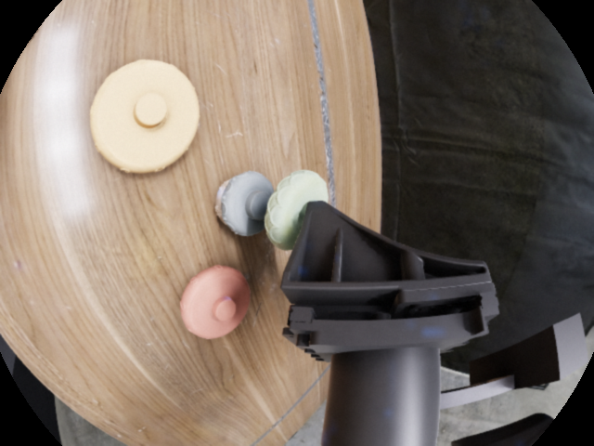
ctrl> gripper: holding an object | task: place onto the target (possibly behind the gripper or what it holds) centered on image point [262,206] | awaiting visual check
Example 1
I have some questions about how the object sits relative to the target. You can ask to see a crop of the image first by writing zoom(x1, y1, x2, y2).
zoom(220, 140, 350, 270)
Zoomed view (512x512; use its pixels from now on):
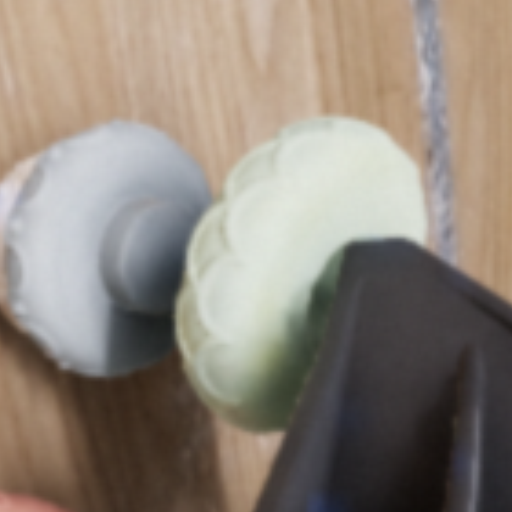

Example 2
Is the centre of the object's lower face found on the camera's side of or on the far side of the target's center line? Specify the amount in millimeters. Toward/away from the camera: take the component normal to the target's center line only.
far side, 5.4 mm

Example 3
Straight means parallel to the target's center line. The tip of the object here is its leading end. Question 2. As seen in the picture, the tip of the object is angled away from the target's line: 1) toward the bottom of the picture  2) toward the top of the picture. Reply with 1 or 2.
2

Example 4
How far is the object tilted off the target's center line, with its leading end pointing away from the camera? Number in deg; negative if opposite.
-4

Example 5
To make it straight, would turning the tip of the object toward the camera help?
No
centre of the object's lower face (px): (282, 266)
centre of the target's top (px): (167, 259)
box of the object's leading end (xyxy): [170, 122, 371, 400]
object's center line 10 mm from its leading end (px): (319, 282)
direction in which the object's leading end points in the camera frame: [-0.76, -0.37, 0.54]
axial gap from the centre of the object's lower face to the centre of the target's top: 29.6 mm
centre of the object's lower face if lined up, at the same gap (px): (263, 276)
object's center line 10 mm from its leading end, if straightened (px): (319, 272)
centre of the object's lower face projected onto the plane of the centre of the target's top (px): (186, 250)
